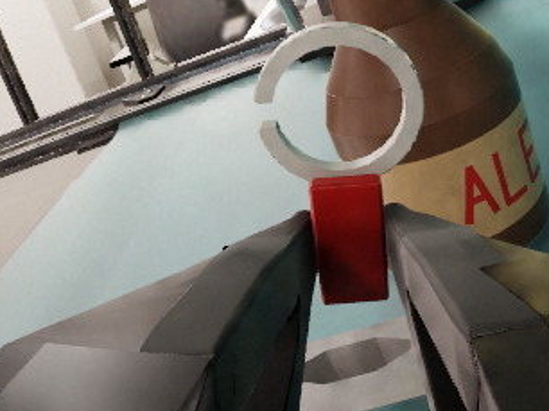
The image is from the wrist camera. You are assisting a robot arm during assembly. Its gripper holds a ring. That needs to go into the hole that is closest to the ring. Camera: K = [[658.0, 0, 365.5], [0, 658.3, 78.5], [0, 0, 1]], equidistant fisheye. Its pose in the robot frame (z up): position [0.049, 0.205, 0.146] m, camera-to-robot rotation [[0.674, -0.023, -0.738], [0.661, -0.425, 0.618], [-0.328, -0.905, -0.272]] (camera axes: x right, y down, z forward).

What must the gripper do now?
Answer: Swing the ring's tail end 14° left and 6° away from the camera, pivoting on its lower end. Move the ring 8 mm left and 2 mm away from the camera. Then slide it straight in.

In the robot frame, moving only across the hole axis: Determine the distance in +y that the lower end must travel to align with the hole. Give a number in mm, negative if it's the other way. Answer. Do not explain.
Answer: -6

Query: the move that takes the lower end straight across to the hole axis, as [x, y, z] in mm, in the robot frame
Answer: [-5.7, -5.5, 0.0]

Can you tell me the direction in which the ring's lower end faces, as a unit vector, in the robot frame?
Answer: [-0.20, -0.17, -0.96]

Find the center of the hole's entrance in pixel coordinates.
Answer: (349, 360)

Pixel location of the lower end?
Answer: (355, 290)

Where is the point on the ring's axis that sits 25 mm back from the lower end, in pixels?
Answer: (345, 187)

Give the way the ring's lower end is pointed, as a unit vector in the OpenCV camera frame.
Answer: [0.07, 0.95, 0.31]

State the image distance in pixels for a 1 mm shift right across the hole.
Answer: 4.3

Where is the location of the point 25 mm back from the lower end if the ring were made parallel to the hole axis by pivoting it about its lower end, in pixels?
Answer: (313, 192)

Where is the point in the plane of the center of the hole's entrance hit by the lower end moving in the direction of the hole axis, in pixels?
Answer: (383, 352)

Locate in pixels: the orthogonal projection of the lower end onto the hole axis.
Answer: (320, 299)
